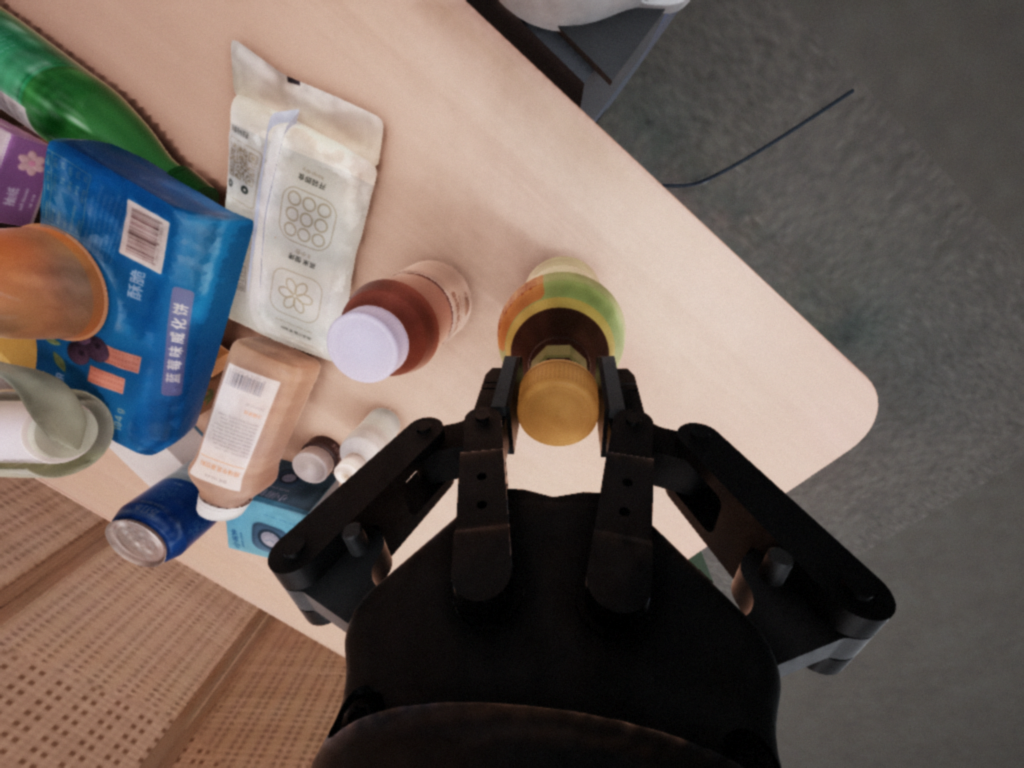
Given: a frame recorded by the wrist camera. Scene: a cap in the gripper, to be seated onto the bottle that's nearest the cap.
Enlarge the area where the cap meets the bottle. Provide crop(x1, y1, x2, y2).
crop(500, 340, 620, 460)
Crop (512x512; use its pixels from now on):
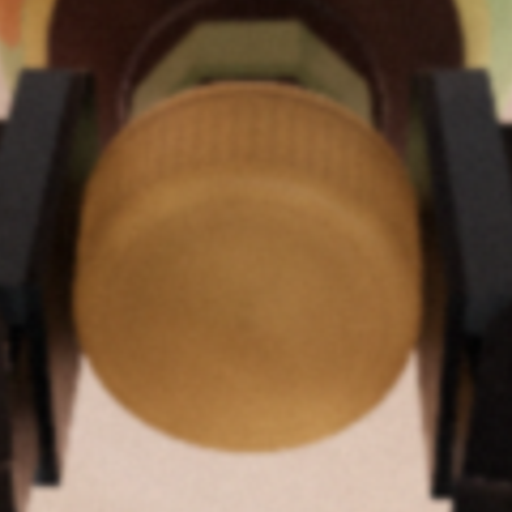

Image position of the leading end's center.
(248, 225)

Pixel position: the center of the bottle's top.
(249, 177)

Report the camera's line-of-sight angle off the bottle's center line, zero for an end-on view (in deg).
23.4°

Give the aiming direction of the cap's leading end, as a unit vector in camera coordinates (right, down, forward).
[0.12, -0.50, 0.86]

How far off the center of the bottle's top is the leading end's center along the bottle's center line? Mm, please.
10.7 mm

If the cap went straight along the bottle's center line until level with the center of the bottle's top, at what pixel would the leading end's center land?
(249, 180)

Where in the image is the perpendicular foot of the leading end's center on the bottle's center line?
(248, 222)

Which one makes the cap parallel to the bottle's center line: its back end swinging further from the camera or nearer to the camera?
Nearer
